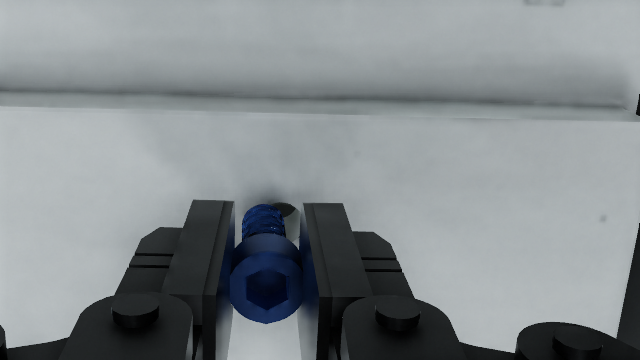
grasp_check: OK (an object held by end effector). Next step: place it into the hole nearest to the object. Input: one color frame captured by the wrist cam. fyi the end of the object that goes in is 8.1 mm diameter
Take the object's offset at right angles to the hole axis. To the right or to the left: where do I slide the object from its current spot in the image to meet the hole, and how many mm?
To the right, 3 mm

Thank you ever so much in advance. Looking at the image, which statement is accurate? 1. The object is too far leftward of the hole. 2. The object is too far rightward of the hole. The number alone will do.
1

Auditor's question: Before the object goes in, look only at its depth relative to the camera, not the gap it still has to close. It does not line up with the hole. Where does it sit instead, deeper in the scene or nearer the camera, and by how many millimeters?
Nearer the camera, 2 mm

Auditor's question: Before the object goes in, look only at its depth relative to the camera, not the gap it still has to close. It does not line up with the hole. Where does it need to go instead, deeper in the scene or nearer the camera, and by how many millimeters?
Deeper in the scene, 2 mm
